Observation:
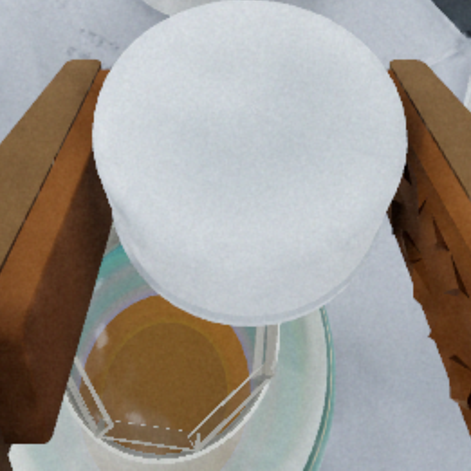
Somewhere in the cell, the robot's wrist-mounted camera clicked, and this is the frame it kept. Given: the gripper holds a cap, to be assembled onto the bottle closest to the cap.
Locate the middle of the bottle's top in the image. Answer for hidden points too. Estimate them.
[168, 306]

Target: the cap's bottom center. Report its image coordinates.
[246, 180]

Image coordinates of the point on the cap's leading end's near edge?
[211, 323]

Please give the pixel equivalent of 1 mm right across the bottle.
9.4

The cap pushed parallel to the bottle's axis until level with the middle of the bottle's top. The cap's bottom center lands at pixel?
[241, 193]

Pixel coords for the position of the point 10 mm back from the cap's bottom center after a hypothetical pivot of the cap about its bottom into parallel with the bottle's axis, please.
[259, 143]

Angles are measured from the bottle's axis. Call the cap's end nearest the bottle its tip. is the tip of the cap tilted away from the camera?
no

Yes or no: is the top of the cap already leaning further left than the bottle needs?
yes

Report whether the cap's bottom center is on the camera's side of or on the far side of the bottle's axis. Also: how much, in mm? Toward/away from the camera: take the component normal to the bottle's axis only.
14.1 mm to the far side

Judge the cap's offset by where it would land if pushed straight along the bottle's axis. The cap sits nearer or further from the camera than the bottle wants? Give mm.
Further, 14.1 mm.
